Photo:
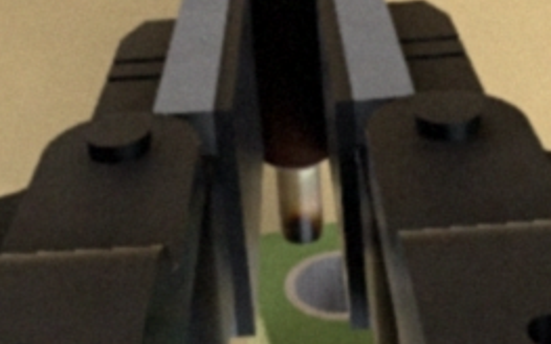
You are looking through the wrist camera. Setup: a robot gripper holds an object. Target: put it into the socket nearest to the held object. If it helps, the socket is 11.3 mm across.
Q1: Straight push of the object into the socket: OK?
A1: Not yet. Shift the object 4 mm right and 2 mm toward the camera. Then slide it straight in.
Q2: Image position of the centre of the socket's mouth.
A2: (340, 283)
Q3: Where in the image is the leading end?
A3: (302, 232)
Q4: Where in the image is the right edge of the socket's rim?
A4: (387, 280)
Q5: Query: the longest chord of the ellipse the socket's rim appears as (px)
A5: 93 px
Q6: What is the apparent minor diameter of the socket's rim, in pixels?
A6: 57 px
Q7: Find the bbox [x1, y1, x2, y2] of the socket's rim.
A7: [294, 256, 387, 312]
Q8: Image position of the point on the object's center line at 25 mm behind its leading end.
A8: (287, 42)
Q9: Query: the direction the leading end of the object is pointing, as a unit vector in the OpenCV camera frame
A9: [0.09, 0.95, 0.30]
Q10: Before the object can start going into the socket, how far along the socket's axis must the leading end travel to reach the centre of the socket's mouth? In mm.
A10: 6 mm
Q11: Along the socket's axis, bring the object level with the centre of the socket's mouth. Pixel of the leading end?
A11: (305, 276)
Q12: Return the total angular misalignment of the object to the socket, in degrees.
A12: 0.2°
